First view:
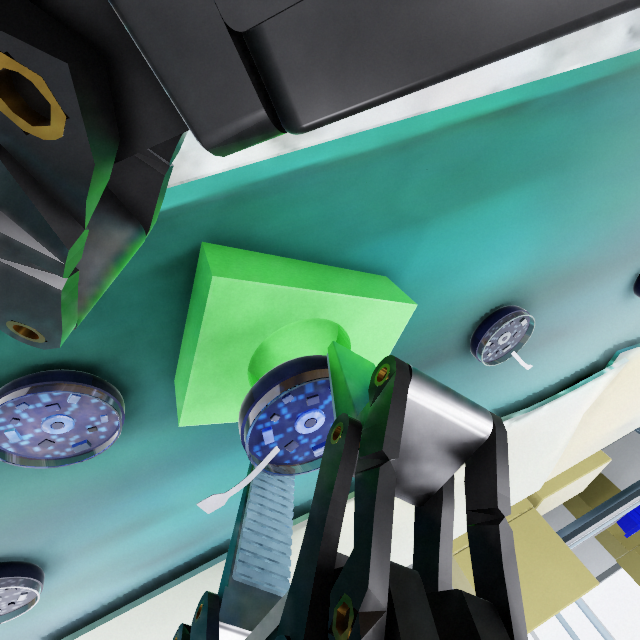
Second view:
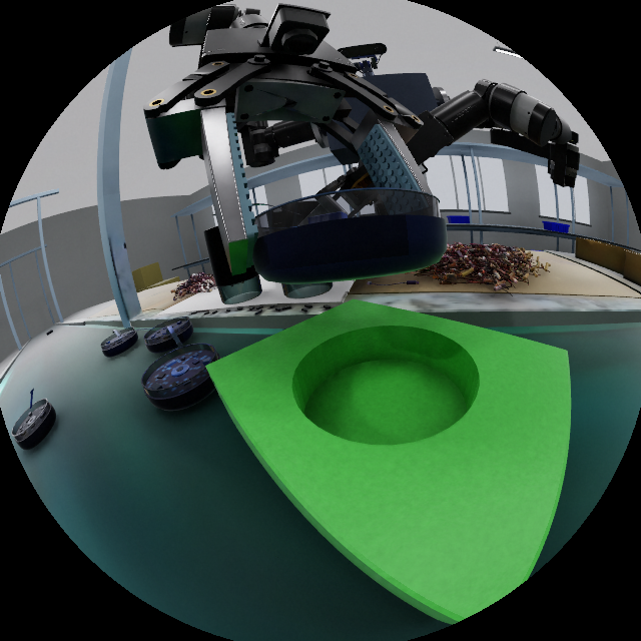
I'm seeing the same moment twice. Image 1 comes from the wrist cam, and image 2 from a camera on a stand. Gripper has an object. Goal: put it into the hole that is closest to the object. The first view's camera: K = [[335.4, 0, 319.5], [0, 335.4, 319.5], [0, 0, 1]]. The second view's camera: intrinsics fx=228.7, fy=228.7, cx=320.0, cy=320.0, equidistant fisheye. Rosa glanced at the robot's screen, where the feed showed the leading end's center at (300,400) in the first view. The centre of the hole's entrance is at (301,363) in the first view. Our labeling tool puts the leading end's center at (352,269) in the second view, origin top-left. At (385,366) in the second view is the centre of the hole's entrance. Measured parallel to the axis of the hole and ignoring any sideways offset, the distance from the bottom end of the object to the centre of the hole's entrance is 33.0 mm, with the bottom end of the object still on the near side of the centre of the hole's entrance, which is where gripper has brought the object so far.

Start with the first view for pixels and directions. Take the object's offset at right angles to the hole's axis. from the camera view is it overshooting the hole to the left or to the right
to the left

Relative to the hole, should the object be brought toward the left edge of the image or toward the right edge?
It should be brought toward the right edge.

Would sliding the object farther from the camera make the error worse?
No

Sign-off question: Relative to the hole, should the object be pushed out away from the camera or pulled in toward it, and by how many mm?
Out away from the camera, 11.5 mm

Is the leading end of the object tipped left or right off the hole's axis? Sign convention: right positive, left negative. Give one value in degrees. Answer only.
0

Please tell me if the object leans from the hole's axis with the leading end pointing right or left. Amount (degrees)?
0°

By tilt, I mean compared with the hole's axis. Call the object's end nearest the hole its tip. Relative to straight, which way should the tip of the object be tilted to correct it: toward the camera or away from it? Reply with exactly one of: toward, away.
toward

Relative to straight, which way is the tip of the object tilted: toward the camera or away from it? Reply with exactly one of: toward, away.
away
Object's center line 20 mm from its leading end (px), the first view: (313,430)
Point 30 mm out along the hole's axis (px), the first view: (320,399)
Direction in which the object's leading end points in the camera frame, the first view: [-0.35, -0.51, 0.79]
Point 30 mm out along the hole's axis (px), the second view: (381,283)
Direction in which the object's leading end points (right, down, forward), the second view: [0.14, 0.94, 0.30]
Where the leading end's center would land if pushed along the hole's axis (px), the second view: (361,350)
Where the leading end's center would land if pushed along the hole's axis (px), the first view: (281,358)
